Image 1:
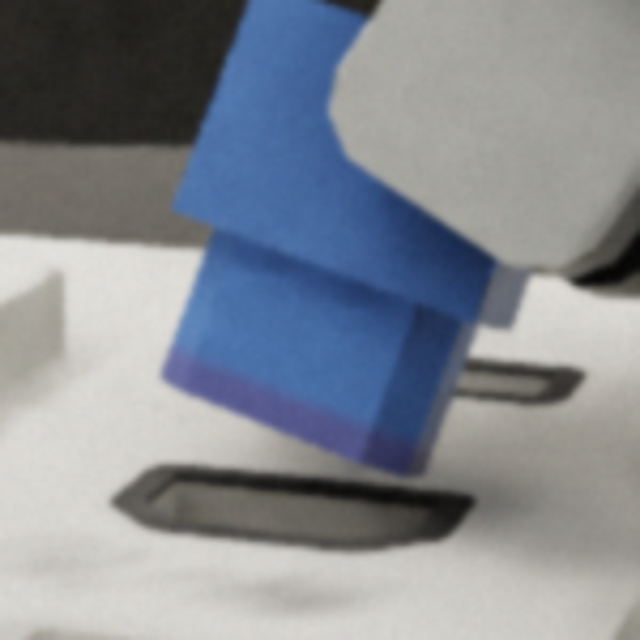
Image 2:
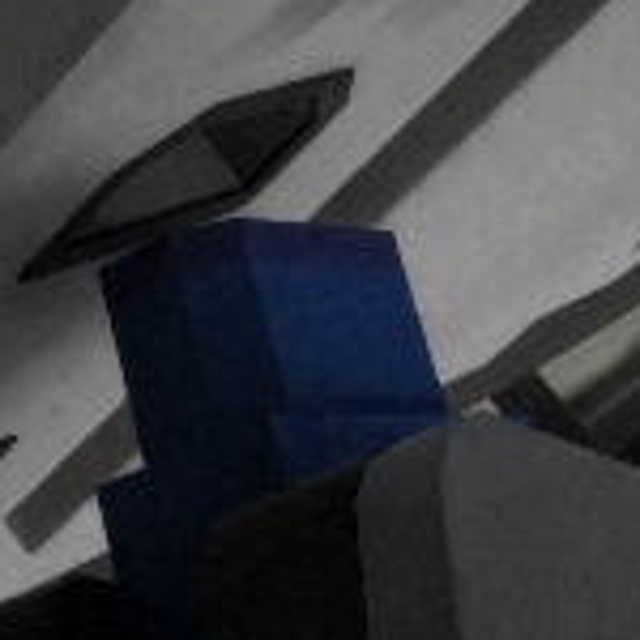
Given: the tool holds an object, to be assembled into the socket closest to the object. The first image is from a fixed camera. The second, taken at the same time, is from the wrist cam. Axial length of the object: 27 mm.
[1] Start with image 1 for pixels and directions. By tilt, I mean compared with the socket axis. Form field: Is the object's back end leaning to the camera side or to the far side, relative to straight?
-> The back end leans 11° to the far side.
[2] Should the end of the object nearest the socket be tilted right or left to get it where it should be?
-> right
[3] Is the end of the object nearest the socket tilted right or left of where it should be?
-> left
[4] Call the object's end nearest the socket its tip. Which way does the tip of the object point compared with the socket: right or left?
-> Left
